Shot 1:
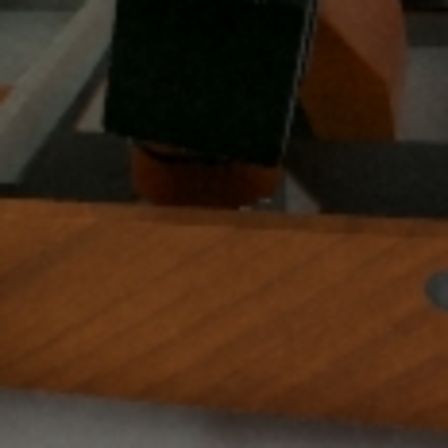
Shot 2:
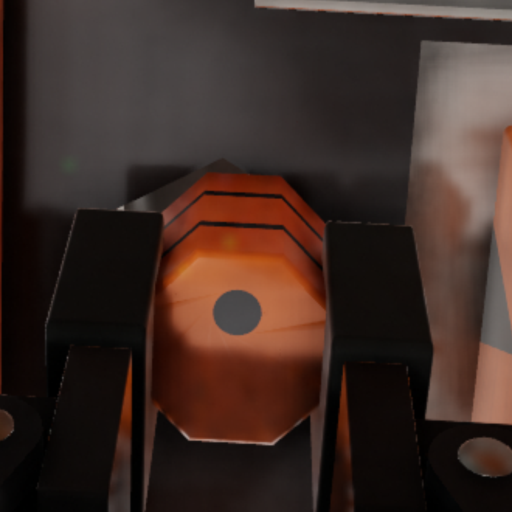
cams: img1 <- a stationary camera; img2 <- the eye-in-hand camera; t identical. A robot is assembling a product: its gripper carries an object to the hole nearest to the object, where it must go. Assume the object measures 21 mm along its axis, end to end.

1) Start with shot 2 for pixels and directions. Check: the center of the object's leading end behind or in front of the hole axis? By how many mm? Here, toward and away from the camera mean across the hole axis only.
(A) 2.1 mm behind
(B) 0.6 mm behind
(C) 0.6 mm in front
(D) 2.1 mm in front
D
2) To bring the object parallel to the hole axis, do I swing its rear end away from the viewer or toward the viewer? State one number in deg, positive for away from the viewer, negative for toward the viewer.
0
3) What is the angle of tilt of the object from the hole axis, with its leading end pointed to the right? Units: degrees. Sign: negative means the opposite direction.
-1
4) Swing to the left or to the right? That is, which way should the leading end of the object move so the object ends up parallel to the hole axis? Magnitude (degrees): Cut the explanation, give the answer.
right, 1°
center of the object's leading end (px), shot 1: [208, 184]
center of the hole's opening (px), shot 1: [224, 202]
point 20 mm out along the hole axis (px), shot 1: [212, 25]
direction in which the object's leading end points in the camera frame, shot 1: [0.12, 0.94, 0.33]
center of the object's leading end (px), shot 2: [240, 255]
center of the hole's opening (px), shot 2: [217, 271]
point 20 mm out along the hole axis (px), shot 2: [205, 365]
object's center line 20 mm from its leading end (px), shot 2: [235, 346]
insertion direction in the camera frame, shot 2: [0.06, -0.27, 0.96]
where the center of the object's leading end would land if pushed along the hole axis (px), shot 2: [240, 251]
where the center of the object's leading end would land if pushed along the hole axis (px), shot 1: [209, 192]
